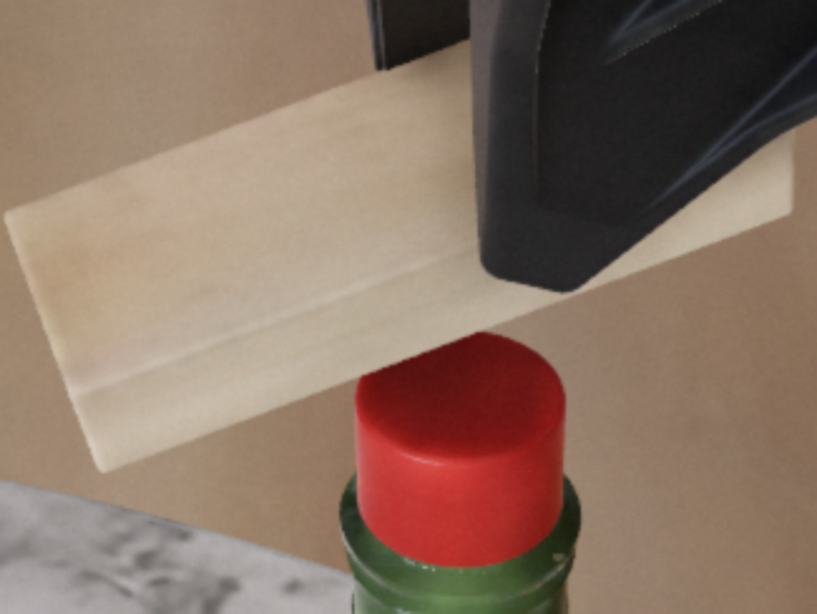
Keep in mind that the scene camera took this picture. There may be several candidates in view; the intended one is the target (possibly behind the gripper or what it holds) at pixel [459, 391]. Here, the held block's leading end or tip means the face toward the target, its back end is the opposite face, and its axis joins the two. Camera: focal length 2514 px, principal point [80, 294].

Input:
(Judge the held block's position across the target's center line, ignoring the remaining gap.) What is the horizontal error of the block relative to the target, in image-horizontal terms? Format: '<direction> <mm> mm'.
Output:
left 6 mm

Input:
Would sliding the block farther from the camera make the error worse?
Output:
No

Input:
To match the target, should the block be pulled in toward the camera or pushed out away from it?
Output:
Pushed out

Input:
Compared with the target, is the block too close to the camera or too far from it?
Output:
Too close

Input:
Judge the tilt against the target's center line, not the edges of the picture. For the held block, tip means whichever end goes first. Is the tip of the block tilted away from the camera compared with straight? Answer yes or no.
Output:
yes

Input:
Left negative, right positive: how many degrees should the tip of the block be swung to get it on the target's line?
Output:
-5°

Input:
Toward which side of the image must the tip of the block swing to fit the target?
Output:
Left

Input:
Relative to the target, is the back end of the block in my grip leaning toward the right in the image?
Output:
No
